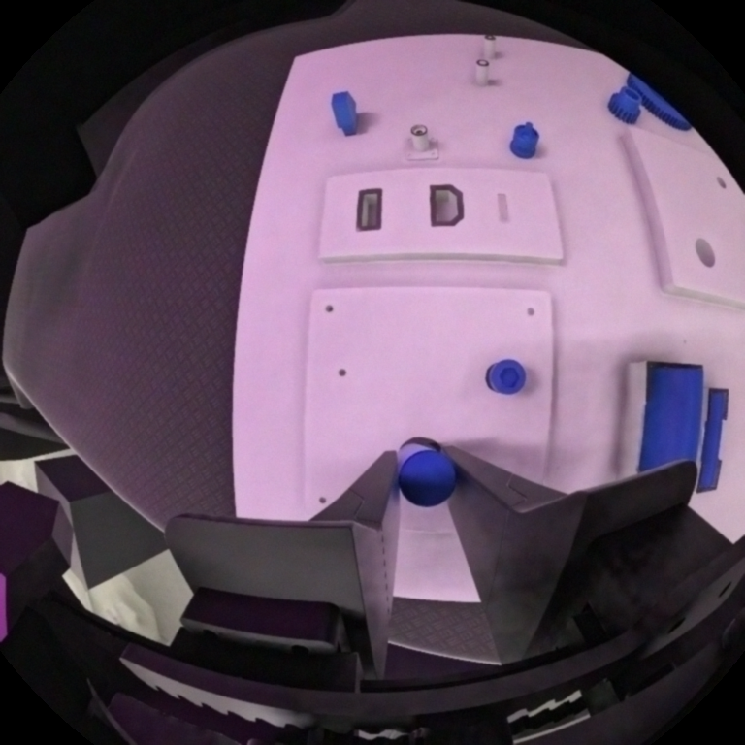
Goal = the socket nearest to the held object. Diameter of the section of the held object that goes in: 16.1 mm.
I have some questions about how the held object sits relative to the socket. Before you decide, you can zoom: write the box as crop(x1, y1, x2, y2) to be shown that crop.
crop(350, 420, 470, 540)
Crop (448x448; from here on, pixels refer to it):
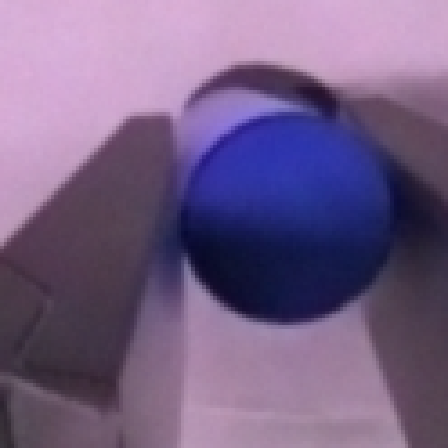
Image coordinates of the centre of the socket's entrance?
x=264, y=157
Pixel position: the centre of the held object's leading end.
x=235, y=158
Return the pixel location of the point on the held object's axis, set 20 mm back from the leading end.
x=251, y=177
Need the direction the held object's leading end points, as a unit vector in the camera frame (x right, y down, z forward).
[0.05, 0.18, 0.98]
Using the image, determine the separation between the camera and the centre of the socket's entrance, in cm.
14.0 cm
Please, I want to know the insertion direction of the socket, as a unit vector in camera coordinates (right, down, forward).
[0.22, 0.03, 0.98]
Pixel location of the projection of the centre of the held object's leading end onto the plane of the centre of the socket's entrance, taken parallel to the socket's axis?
x=237, y=152
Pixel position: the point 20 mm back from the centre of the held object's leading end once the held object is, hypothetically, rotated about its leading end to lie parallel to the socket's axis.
x=215, y=207
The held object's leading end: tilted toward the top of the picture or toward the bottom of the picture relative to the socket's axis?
down
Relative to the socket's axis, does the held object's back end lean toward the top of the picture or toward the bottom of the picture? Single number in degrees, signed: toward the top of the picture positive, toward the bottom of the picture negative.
9
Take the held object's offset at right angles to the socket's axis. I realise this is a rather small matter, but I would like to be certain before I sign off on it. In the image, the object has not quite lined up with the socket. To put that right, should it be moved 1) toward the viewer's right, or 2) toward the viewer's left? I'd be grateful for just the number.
1
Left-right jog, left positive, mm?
-3.1 mm
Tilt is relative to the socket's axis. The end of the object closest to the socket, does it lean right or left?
It leans left.
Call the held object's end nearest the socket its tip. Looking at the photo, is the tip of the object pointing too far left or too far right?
It's pointing too far left.
